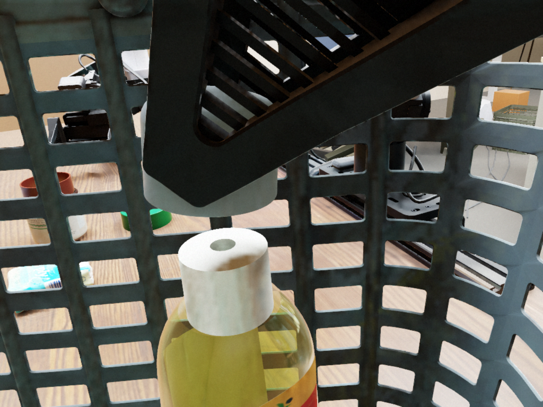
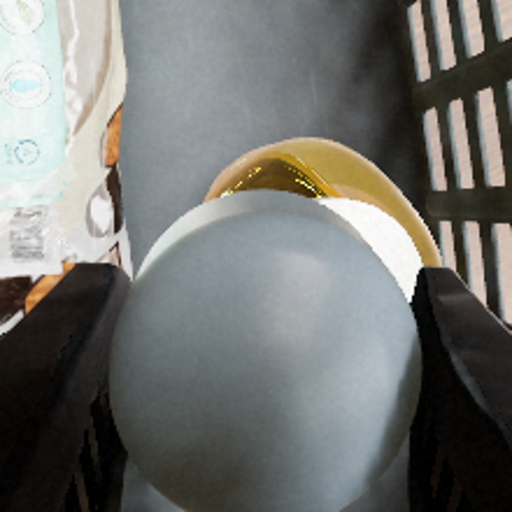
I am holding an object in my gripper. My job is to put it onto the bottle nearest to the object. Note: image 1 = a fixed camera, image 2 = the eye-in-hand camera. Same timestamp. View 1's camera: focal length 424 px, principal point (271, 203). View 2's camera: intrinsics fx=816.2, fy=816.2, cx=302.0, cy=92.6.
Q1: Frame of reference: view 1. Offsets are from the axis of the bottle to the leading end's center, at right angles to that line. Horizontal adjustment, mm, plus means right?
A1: 1.1 mm

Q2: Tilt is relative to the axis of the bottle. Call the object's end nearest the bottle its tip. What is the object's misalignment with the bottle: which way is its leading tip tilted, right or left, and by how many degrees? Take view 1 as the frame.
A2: Left, 6 degrees

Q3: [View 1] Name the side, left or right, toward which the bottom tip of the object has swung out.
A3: left

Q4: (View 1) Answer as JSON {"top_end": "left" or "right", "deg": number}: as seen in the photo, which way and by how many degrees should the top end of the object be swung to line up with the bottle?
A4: {"top_end": "left", "deg": 6}

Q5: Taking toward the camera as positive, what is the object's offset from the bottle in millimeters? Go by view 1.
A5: 12.5 mm

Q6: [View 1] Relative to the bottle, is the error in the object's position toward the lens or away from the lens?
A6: Toward the lens
